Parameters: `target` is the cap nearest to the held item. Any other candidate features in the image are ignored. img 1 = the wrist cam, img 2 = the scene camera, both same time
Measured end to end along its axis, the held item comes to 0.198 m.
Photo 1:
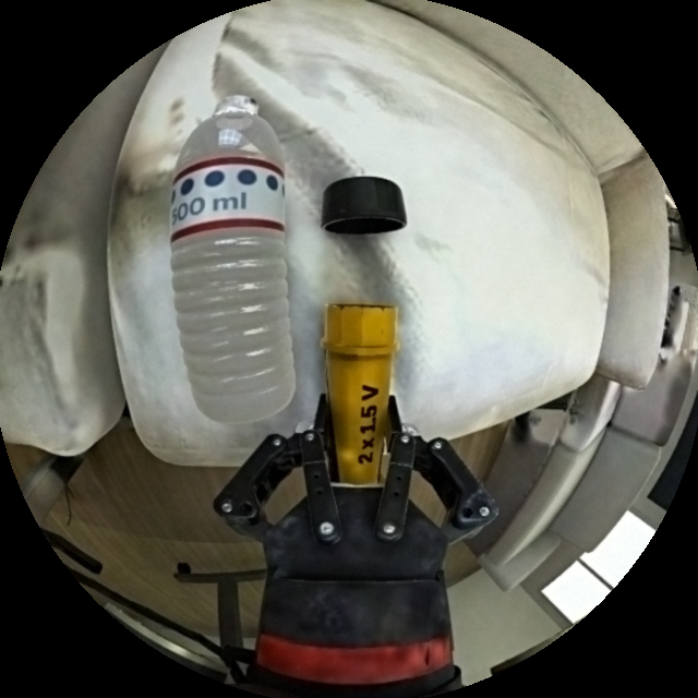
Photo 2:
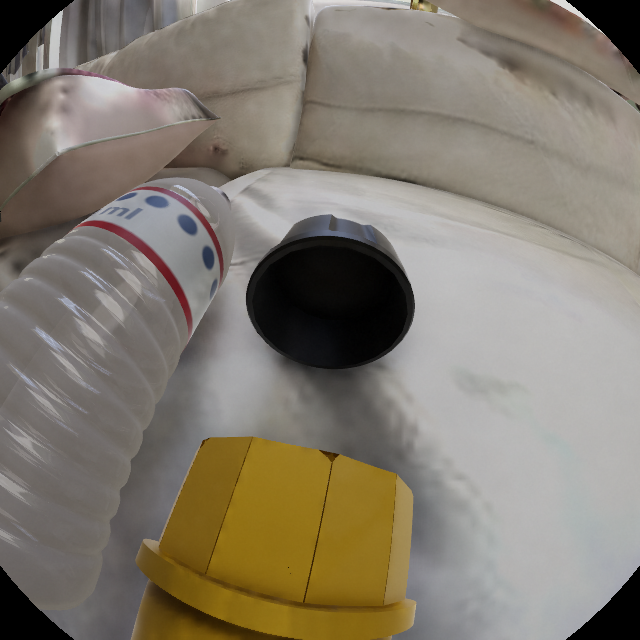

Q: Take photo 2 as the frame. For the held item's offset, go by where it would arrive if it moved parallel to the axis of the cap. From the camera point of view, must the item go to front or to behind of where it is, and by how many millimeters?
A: To front, 5.1 mm
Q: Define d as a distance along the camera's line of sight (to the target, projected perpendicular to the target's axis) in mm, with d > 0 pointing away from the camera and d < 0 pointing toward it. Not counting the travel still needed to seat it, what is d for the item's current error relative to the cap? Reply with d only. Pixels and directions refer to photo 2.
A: 5.1
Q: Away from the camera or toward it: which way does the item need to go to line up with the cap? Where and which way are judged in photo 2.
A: toward
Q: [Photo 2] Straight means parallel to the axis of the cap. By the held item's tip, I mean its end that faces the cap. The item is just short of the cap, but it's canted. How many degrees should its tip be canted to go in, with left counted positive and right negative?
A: +5°
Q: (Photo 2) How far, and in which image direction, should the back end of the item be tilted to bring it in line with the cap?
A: 5° to the right
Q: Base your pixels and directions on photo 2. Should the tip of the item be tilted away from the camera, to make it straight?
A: No
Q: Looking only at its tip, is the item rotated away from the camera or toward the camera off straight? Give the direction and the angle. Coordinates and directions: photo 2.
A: Away from the camera, 2°
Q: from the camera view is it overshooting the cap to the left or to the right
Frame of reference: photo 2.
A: to the left
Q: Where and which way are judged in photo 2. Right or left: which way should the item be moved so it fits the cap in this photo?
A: right
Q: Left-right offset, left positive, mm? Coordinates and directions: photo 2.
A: 1.8 mm
